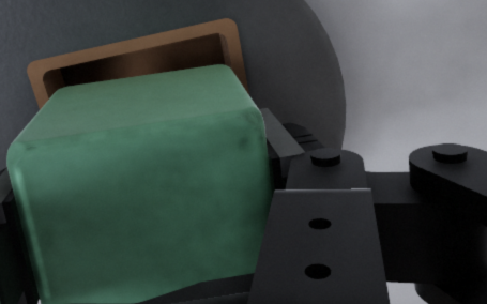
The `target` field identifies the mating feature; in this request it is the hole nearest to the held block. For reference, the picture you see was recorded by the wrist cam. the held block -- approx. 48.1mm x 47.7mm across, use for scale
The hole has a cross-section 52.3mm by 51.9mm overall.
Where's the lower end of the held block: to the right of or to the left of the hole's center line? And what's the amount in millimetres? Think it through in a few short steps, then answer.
Leading end at (156,156), hole at (154,136)
Gap along the axis ≈ 6.2 mm
Pushed straight in, it lands at (155,146)
Its miss has a component of 1.5 px to the right
Scale that way ≈ 3.43 px/mm
Offset = 1.5 / 3.43 = 0.4 mm
=> Right, 0.4 mm

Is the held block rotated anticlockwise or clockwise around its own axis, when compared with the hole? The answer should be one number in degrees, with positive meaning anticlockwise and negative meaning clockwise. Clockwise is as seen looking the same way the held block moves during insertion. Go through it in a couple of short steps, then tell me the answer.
Across its leading end, its midline runs from (72,168) to (238,144)
Matched to the hole, that would run from (74,174) to (237,138)
So it's rolled about 4° clockwise
=> -4

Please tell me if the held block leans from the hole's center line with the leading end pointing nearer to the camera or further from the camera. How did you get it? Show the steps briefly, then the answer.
If it were straight, the held block would be seen about 27° from end-on
It's seen about 21° from end-on
Its tail end leans 27 - 21 = 6° nearer to the camera, so its leading end points further from the camera
=> Further

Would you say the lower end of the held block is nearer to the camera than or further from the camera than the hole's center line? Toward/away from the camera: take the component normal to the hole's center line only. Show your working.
Leading end at (156,156), hole at (154,136)
Gap along the axis ≈ 6.2 mm
Pushed straight in, it lands at (155,146)
Its miss has a component of 10.2 px further from the camera
Scale that way ≈ 3.1 px/mm
Offset = 10.2 / 3.1 = 3.3 mm
=> Further

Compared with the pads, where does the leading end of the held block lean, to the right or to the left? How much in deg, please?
Right, 1°
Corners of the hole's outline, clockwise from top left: (40,72), (225,31), (255,193), (92,228)
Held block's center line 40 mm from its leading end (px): (153,227)
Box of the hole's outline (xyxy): [40, 31, 255, 228]
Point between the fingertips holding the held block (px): (153,169)
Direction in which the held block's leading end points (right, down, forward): [-0.05, -0.24, 0.97]
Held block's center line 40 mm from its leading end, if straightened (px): (157,245)
